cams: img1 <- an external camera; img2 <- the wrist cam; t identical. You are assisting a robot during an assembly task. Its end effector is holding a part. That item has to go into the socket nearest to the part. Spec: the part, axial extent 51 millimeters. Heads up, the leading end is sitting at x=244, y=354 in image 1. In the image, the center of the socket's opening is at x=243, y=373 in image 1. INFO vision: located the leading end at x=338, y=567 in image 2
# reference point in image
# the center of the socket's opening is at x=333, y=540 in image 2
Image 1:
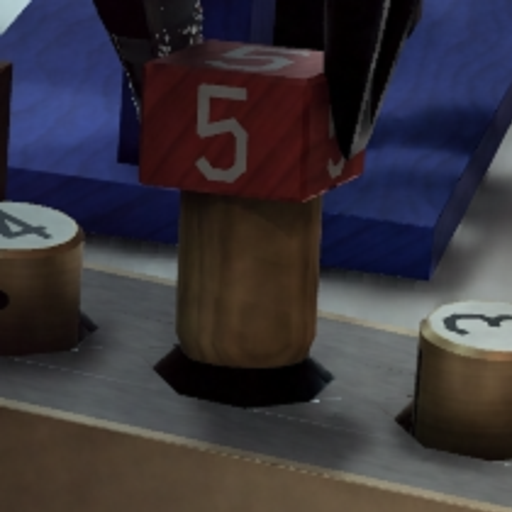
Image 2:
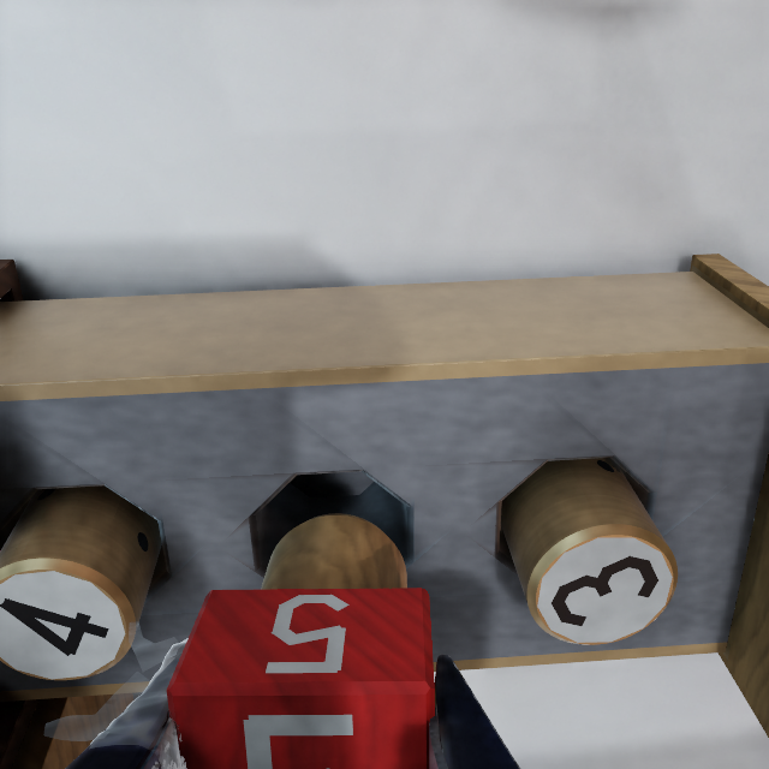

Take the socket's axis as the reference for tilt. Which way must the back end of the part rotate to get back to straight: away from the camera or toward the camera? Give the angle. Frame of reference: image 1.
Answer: Toward the camera, 10°
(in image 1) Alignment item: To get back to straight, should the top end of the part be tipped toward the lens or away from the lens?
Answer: The top end should be tipped 10° toward the lens.
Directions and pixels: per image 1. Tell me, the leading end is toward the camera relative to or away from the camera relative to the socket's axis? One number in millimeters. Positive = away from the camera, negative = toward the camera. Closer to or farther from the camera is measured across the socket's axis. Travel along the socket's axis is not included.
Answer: -3
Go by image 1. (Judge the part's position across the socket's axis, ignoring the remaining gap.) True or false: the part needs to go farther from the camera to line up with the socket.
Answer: True
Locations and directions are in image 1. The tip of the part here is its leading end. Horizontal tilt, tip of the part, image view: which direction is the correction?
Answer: Left
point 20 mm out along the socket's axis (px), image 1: x=251, y=264
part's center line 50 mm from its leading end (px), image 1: x=256, y=64
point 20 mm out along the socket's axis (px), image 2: x=334, y=618
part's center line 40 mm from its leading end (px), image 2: x=315, y=728
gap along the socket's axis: 4 mm
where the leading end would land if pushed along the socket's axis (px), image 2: x=338, y=551
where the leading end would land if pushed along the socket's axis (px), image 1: x=242, y=378
